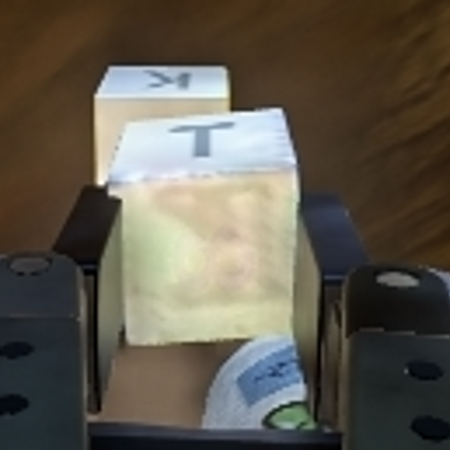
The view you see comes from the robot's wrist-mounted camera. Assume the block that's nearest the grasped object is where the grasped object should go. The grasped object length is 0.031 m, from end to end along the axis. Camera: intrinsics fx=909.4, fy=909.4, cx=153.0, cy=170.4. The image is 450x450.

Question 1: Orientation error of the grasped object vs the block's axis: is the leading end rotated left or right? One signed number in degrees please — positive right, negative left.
-0.4
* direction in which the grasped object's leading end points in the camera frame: [0.06, -0.34, 0.94]
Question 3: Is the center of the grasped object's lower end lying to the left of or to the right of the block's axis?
right
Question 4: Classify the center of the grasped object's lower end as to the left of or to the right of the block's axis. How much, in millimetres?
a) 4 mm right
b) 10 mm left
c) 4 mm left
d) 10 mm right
d
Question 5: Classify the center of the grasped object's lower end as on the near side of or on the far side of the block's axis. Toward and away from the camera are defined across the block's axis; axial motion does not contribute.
near side
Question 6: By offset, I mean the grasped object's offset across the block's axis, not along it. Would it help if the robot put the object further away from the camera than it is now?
Yes
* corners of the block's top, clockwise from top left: [92, 94], [230, 96], [226, 223], [95, 220]
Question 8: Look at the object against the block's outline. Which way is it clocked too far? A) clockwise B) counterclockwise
B
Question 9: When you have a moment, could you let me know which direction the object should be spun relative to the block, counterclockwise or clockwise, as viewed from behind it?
Clockwise
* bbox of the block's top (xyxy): [92, 94, 230, 223]
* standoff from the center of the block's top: 27 mm
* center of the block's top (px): [161, 160]
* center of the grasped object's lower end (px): [209, 188]
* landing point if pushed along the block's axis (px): [209, 145]
